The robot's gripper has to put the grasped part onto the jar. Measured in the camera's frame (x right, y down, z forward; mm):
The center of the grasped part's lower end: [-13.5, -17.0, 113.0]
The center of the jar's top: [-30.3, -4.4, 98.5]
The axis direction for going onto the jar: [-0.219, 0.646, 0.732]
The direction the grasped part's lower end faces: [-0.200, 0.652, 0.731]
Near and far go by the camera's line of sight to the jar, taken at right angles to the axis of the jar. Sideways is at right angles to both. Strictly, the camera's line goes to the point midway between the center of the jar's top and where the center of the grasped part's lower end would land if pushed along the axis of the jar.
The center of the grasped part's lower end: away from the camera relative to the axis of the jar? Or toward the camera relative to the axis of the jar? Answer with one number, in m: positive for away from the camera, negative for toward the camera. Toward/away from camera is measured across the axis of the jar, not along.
+0.0178
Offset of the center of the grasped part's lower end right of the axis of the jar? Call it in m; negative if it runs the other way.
+0.0183
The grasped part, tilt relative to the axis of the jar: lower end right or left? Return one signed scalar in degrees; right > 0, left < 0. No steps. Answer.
+1
